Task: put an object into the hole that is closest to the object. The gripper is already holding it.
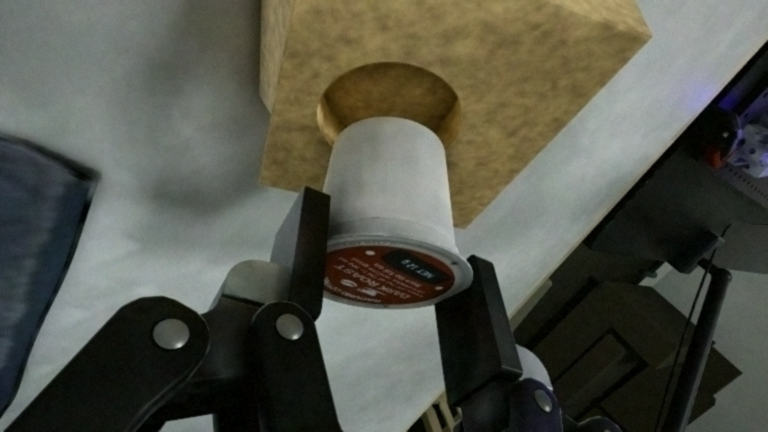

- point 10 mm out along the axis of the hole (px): (388, 146)
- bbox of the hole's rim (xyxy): [317, 62, 462, 168]
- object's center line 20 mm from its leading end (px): (385, 204)

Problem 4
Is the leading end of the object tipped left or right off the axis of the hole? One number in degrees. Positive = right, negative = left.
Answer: 1
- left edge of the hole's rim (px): (317, 120)
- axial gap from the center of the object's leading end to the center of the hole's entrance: 2 mm
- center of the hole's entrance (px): (389, 122)
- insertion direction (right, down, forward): [0.03, -0.83, 0.55]
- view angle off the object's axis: 51°
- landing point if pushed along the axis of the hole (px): (388, 150)
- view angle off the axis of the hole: 45°

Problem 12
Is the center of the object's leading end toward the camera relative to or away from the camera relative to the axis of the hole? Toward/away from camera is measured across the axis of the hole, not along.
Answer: away

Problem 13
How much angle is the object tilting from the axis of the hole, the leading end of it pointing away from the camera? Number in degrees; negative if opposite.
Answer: -2
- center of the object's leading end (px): (388, 154)
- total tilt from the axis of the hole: 3°
